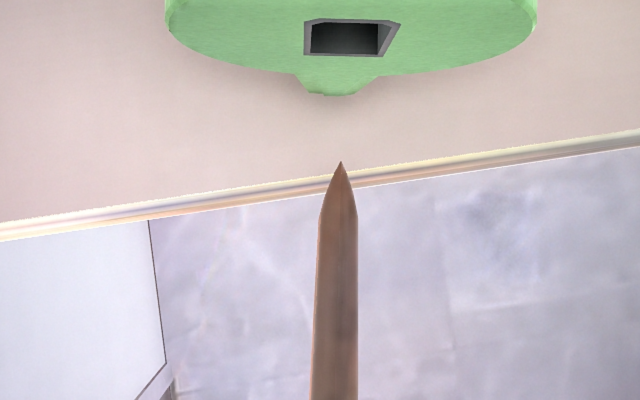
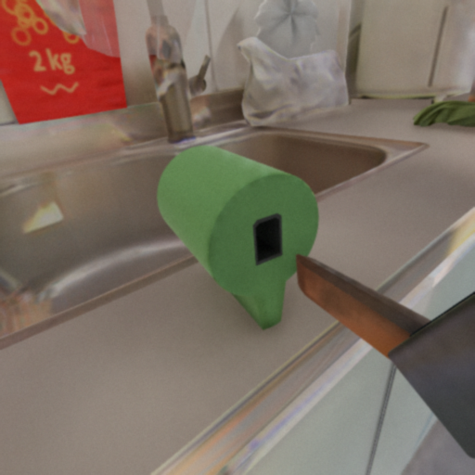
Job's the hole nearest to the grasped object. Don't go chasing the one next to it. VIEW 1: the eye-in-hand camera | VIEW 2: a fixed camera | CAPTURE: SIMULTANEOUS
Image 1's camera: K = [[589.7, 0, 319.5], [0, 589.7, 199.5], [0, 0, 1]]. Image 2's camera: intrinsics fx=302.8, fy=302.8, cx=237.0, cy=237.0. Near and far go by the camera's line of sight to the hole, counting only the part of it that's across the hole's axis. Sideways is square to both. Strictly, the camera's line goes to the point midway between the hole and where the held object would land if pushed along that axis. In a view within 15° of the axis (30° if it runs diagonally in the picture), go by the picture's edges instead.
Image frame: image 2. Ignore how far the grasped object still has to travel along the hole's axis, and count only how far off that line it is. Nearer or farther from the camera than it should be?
farther
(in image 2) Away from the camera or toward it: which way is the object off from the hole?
away
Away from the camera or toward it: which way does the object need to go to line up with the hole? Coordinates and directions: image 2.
toward
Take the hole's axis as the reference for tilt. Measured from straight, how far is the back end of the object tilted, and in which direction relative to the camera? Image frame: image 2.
5°, toward the camera
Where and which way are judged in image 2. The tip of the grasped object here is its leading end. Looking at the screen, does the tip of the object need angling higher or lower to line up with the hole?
Higher
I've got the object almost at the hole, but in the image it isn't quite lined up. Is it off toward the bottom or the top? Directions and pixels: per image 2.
bottom
